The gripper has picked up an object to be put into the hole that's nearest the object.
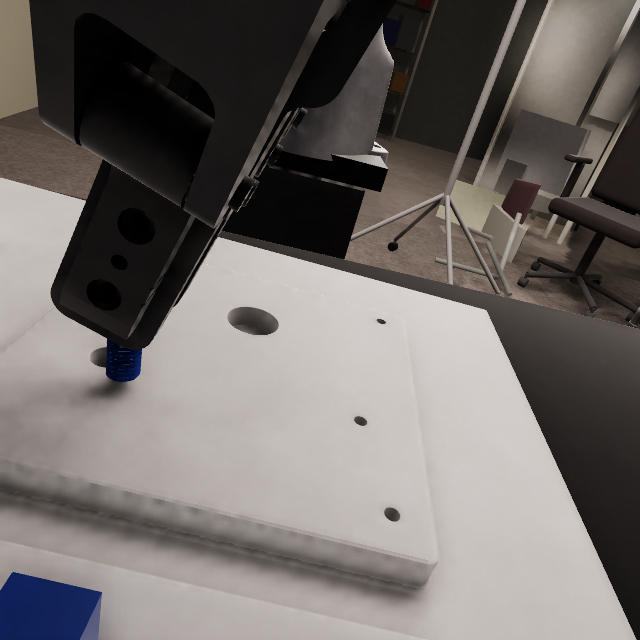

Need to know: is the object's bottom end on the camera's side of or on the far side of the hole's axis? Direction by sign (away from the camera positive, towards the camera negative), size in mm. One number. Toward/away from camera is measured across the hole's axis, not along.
-11.0

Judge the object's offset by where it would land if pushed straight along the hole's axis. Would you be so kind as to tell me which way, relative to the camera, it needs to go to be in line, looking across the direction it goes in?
Away from the camera

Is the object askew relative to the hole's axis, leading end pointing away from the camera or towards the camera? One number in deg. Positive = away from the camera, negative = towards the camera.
0
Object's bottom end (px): (123, 373)
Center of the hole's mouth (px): (108, 356)
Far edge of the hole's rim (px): (108, 347)
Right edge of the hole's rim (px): (126, 357)
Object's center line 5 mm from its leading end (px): (124, 356)
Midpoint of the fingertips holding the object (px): (131, 278)
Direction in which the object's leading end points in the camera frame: [-0.23, 0.84, 0.49]
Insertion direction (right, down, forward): [-0.25, 0.84, 0.48]
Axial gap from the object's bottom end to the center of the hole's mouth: 3.3 mm
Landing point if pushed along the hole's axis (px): (122, 383)
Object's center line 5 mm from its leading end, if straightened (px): (124, 356)
